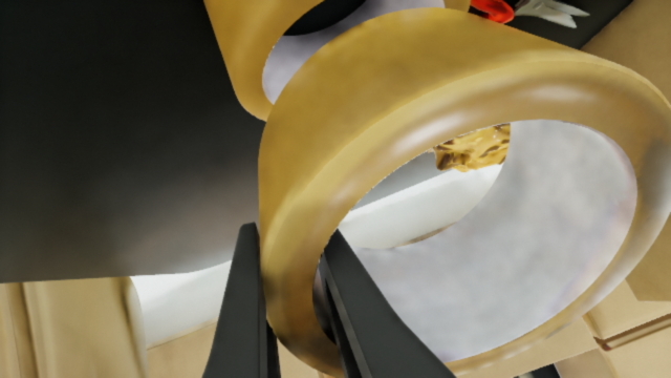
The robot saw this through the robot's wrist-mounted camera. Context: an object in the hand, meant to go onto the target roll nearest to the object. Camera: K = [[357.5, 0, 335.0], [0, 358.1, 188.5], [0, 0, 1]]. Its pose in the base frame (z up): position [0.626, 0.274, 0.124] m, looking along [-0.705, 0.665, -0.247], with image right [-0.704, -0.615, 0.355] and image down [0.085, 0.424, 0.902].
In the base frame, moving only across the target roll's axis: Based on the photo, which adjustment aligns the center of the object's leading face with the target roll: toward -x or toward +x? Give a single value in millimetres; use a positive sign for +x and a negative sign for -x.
-7.5
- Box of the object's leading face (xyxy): [258, 7, 540, 267]
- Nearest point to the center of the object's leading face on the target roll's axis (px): (404,172)
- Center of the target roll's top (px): (354,61)
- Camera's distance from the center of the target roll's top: 14.9 cm
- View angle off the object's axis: 38°

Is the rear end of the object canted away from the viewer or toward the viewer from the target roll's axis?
Toward
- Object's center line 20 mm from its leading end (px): (428,201)
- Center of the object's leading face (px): (404,166)

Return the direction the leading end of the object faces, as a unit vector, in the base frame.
[-0.48, 0.41, -0.77]

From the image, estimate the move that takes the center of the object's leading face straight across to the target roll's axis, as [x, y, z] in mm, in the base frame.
[-7.5, 5.5, 0.0]
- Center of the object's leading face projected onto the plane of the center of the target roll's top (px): (350,48)

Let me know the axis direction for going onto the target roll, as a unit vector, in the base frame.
[0.00, 0.00, -1.00]
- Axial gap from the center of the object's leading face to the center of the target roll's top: 48.7 mm

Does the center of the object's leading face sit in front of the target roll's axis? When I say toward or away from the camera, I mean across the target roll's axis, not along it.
Yes

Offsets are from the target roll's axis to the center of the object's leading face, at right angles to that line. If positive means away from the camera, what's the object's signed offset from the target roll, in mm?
-9.3 mm
